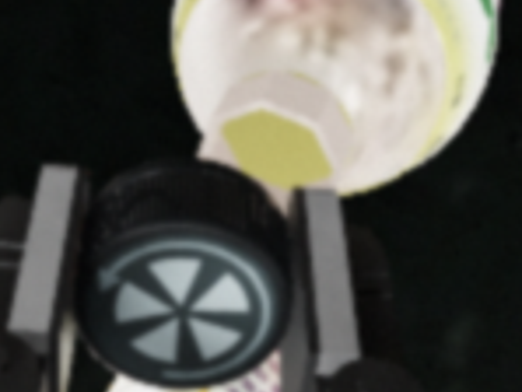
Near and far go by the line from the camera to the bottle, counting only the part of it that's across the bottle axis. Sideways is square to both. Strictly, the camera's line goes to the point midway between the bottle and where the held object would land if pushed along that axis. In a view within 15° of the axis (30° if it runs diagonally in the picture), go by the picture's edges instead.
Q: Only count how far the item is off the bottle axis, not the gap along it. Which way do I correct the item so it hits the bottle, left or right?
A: right
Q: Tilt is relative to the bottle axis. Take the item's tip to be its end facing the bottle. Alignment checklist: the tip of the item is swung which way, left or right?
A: left
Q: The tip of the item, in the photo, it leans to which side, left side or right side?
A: left
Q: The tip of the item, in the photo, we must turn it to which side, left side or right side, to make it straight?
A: right
